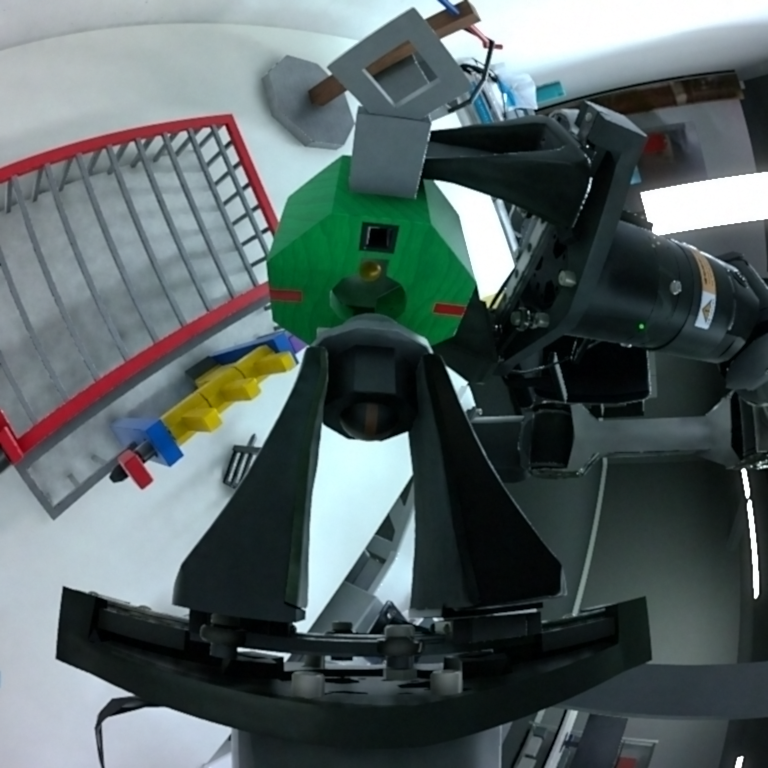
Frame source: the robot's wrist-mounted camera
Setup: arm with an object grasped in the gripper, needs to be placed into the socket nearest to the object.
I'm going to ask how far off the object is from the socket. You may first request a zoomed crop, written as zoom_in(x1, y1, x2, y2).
zoom_in(210, 130, 530, 450)
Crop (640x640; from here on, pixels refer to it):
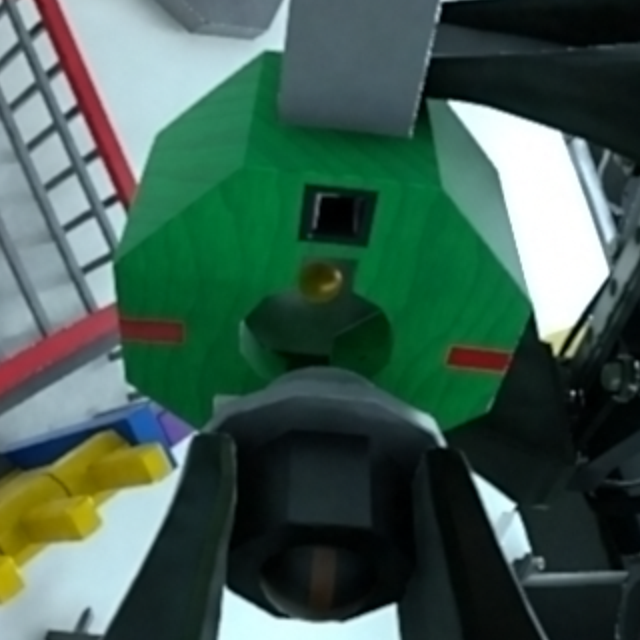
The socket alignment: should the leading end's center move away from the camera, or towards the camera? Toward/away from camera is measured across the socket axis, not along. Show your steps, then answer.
Leading end at (321,412), socket at (317,341)
Gap along the axis ≈ 8.6 mm
Pushed straight in, it lands at (322,374)
Its miss has a component of 32.4 px away from the camera
Scale that way ≈ 4.05 px/mm
Offset = 32.4 / 4.05 = 8.0 mm
=> towards
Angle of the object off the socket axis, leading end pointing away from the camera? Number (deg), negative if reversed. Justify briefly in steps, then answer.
Leading end at (321,412)
30 mm back along its center line: (318,566)
If it were straight, that would be at (318,574)
The difference has a component of 7.4 px towards the camera
At about 3.26 px/mm, that's 7.4 / 3.26 = 2.3 mm
Its rear end leans asin(2.3 / 30) = 4° that way, so its leading end points away from the camera
=> +4
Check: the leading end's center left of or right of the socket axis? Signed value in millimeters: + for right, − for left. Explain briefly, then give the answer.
Leading end at (321,412), socket at (317,341)
Gap along the axis ≈ 8.6 mm
Pushed straight in, it lands at (322,374)
Its miss has a component of 5.3 px right
Scale that way ≈ 5.95 px/mm
Offset = 5.3 / 5.95 = 0.9 mm
=> +0.9
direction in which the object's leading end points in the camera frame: [-0.01, -0.80, 0.60]
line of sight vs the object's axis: 46°
